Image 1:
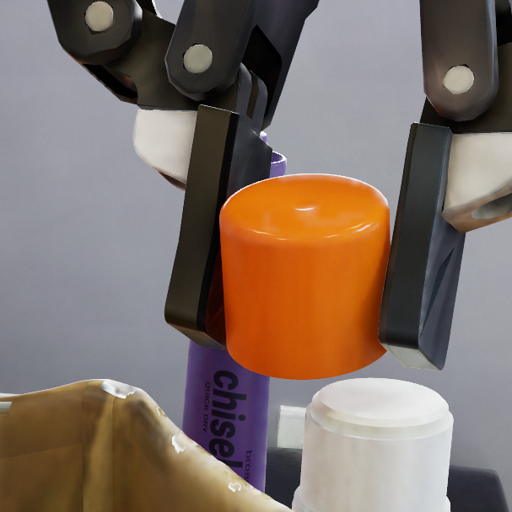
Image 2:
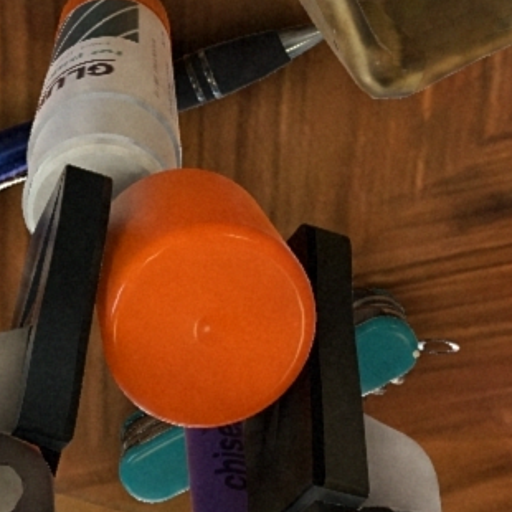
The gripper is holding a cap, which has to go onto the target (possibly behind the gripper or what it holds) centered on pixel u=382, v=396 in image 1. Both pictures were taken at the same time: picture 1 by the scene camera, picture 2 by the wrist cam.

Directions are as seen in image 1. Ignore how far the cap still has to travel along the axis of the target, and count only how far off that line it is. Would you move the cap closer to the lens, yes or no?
Yes
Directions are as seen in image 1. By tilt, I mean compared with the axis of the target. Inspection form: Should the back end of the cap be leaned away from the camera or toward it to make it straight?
The back end should be leaned 10° away from the camera.
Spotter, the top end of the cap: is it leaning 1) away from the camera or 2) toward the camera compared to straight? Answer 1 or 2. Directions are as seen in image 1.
2
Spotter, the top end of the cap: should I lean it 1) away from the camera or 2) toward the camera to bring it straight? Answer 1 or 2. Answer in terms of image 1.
1
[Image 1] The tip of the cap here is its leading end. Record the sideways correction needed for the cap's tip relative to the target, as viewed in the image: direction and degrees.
Left, 6°
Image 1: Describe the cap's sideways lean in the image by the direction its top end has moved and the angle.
Left, 6°
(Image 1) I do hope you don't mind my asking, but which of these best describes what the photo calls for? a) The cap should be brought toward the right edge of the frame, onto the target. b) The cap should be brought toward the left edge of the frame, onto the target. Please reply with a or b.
a
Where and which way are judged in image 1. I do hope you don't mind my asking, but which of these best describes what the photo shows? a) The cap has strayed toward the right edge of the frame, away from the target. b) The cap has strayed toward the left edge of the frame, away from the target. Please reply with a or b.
b
